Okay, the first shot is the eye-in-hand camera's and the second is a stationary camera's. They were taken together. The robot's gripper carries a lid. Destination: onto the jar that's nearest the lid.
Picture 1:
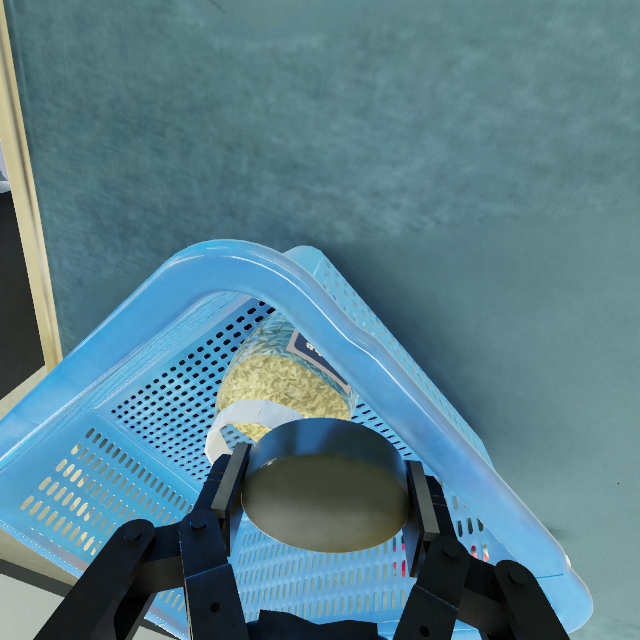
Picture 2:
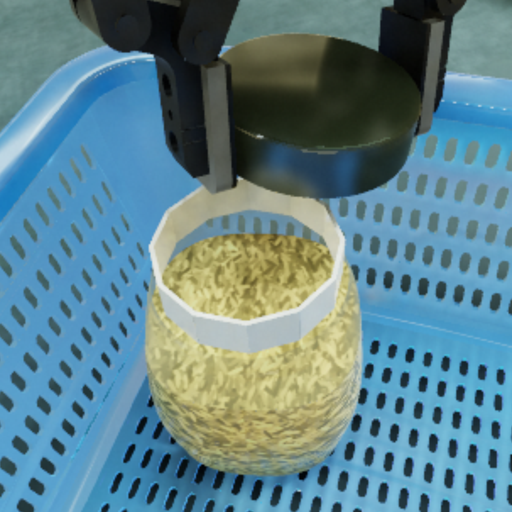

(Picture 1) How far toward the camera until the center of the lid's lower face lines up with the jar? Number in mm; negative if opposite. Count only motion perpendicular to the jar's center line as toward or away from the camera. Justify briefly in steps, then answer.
Picture 1: leading end at x=326, y=470, jar at x=259, y=462
Picture 2: leading end at x=307, y=133, jar at x=246, y=243
Let g be the gap along the axis, d the offset away from picture 1's camera, and s the offset to the right in picture 1
s ≈ 29.5 mm
In picture 1 it looks -7.0 mm out along the axis: 0.83 g + 0.55 d - 0.05 s = -7.0
In picture 2 it looks 32.4 mm out along the axis: 0.66 g - 0.73 d + 0.17 s = 32.4
Solving: g = 11.4 mm, d = -27.2 mm
Final answer: -27.2
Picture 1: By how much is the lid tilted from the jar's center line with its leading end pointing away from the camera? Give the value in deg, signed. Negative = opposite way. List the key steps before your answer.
Leading end at x=326, y=470
10 mm back along its center line: x=325, y=492
If it were straight, that would be at x=321, y=491
The difference has a component of 0.5 px toward the camera
At about 1.48 px/mm, that's 0.5 / 1.48 = 0.3 mm
Its back end leans asin(0.3 / 10) = 2° that way, so its leading end points away from the camera
Final answer: +2
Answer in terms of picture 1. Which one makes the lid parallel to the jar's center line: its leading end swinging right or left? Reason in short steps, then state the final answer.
Leading end at x=326, y=470
10 mm back along its center line: x=325, y=492
If it were straight, that would be at x=321, y=491
The difference has a component of 3.3 px right
At about 2.54 px/mm, that's 3.3 / 2.54 = 1.3 mm
Its back end leans asin(1.3 / 10) = 7° that way, so its leading end points left
Final answer: Right
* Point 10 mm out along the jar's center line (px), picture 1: x=252, y=480
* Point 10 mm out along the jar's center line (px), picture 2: x=244, y=219
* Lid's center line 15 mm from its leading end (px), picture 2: x=313, y=91
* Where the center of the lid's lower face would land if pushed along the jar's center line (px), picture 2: x=307, y=160
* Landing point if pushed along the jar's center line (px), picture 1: x=331, y=448
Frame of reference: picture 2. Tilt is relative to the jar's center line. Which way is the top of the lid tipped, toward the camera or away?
away
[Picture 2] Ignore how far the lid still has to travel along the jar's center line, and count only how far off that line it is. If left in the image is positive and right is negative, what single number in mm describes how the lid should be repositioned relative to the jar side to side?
+19.8 mm
